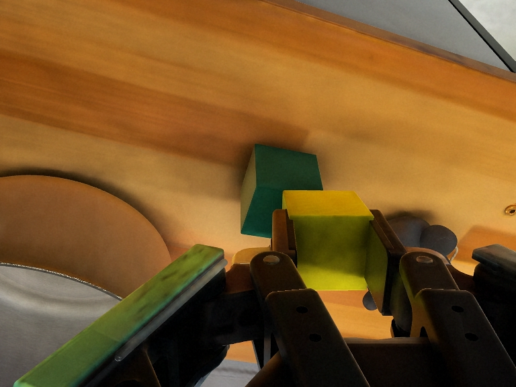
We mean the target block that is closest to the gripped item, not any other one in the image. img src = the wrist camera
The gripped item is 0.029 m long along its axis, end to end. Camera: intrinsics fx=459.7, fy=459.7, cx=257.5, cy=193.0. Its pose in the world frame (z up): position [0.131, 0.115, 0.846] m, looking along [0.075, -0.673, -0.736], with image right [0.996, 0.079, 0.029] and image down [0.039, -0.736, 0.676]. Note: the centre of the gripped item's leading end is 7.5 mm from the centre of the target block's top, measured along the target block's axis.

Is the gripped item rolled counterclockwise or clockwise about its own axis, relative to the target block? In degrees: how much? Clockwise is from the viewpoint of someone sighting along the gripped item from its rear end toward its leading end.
13 deg counterclockwise
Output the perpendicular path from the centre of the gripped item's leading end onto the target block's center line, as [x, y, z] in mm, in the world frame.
[-13.5, -4.4, 0.0]
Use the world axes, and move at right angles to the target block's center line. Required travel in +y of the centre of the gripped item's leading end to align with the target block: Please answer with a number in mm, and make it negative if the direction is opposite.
-4
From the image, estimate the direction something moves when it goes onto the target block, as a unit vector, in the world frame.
[0.00, 0.00, -1.00]
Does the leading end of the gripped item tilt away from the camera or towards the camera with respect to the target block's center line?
away
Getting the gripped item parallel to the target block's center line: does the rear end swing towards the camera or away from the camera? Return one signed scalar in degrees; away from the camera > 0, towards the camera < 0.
25
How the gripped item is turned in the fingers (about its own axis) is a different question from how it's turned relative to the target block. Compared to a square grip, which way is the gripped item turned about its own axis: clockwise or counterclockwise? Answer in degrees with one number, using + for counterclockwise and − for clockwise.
-1
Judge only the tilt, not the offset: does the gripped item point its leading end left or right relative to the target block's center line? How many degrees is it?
4 deg left
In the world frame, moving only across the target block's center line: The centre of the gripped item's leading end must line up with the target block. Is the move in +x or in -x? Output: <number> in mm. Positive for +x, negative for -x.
-14
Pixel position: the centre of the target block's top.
[281, 216]
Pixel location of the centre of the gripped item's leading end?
[316, 223]
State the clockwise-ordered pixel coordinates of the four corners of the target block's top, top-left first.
[256, 185], [326, 197], [303, 244], [239, 234]
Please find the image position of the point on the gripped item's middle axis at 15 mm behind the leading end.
[322, 238]
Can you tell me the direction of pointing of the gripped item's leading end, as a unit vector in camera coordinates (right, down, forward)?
[-0.03, -0.30, 0.95]
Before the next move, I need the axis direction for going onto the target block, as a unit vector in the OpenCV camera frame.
[-0.03, -0.68, 0.74]
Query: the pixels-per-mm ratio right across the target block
2.4
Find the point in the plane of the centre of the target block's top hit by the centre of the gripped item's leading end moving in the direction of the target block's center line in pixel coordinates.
[314, 210]
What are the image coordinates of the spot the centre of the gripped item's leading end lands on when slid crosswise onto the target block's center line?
[282, 229]
